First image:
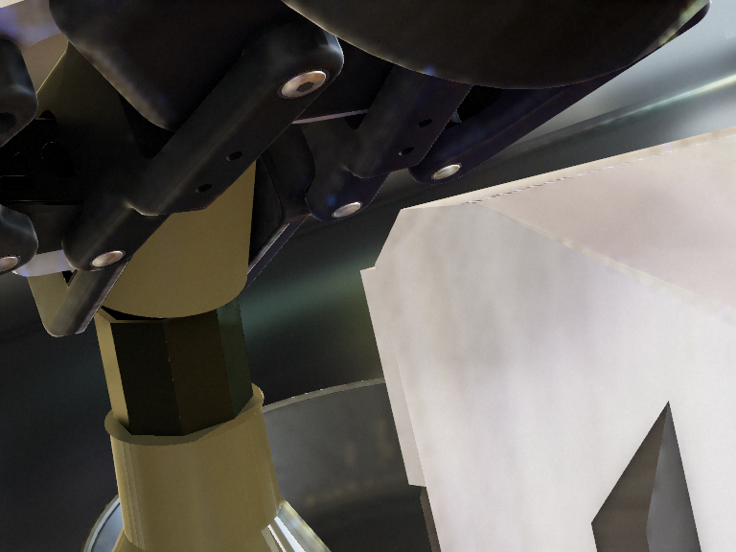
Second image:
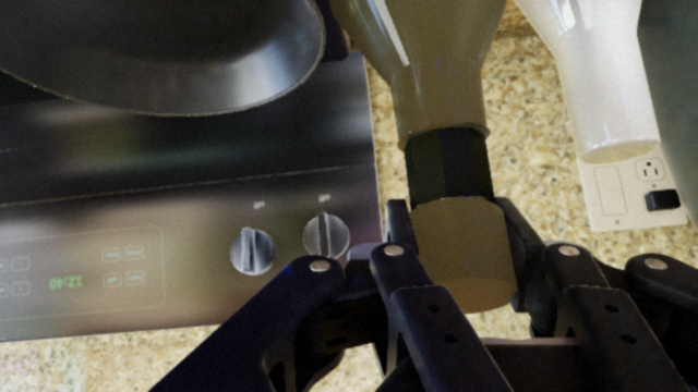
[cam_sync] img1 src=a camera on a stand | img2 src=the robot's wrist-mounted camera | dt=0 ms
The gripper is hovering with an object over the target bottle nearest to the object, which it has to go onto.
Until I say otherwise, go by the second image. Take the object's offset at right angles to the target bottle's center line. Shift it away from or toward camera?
Toward
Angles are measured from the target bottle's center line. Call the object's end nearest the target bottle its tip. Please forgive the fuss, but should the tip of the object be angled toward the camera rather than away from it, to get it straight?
Yes
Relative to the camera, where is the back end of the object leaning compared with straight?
Toward the camera
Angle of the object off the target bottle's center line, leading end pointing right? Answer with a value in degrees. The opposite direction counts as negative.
0.4
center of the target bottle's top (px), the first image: [164, 297]
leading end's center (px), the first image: [160, 272]
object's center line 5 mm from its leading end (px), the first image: [161, 249]
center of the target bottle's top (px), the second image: [451, 206]
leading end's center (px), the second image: [452, 221]
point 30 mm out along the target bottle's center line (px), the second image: [464, 301]
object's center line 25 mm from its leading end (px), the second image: [461, 296]
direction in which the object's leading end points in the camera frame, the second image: [0.00, -0.86, 0.52]
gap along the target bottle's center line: 4.6 mm
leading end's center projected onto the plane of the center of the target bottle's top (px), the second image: [450, 207]
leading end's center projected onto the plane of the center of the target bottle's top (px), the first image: [164, 296]
